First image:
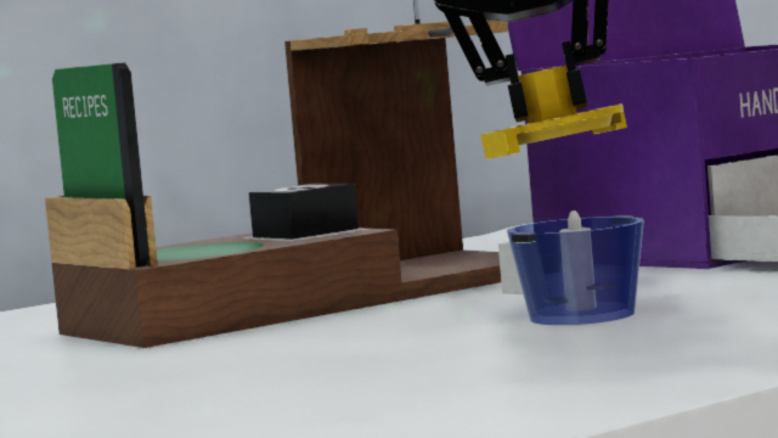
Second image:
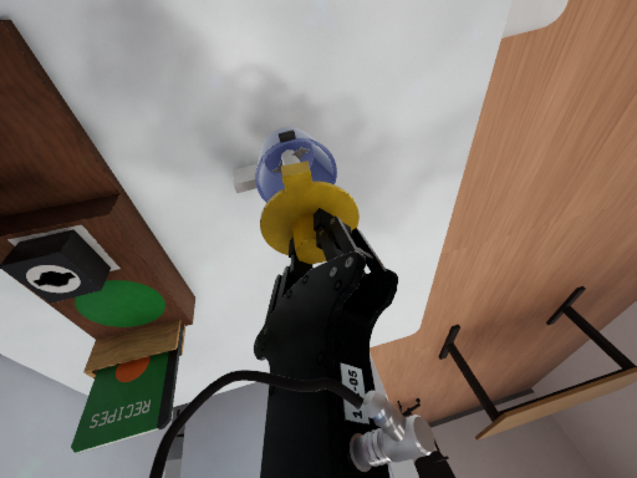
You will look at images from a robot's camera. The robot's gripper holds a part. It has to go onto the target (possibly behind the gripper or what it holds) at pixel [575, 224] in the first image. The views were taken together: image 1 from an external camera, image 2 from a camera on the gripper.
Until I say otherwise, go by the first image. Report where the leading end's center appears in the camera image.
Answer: (558, 143)
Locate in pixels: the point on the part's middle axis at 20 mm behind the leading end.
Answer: (549, 103)
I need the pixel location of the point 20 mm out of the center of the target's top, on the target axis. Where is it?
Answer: (572, 184)
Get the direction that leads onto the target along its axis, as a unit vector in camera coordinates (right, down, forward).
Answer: [0.09, 0.99, 0.09]
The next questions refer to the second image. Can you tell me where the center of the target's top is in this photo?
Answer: (297, 178)
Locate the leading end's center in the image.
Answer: (308, 214)
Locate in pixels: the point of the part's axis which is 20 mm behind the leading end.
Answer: (312, 233)
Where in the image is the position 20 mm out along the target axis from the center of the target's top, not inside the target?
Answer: (302, 191)
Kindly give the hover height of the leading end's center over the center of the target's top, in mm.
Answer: 41.1
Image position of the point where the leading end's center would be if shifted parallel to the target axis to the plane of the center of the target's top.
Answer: (298, 185)
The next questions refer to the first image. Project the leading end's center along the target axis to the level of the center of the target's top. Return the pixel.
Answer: (564, 226)
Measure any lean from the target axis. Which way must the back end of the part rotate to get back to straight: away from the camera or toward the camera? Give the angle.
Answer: Toward the camera, 2°
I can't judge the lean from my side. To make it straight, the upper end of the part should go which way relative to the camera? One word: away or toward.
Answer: toward
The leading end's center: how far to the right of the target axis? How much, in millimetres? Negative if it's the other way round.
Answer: -5.3
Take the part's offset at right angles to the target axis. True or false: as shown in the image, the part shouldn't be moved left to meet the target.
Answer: True
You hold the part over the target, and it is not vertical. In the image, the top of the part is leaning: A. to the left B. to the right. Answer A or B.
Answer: A
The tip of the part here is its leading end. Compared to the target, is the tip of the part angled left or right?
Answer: Right.
